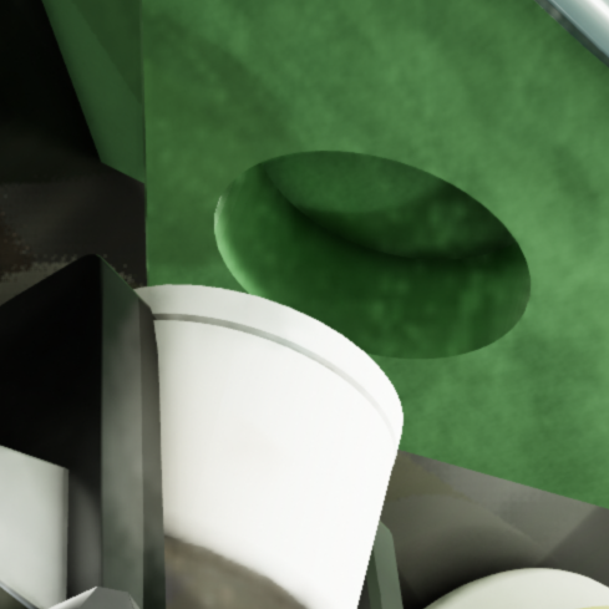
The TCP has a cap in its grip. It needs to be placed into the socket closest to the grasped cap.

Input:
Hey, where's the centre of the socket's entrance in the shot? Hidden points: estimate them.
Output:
(368, 263)

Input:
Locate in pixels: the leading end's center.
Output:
(237, 386)

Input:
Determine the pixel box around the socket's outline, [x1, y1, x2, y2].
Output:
[214, 151, 530, 359]

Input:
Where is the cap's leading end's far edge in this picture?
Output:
(216, 461)

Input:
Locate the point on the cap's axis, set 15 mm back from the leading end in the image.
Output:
(188, 531)

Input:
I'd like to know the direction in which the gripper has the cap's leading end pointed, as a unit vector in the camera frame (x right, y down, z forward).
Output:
[0.26, -0.80, 0.54]

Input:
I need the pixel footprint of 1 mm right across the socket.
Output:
10.0

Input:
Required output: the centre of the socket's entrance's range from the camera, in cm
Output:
15.3 cm

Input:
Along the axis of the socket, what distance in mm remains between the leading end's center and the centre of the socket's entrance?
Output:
20 mm

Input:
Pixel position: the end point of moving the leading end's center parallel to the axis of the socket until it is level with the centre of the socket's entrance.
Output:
(297, 217)

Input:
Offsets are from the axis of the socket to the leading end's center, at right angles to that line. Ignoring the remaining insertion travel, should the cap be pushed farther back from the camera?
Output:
Yes.
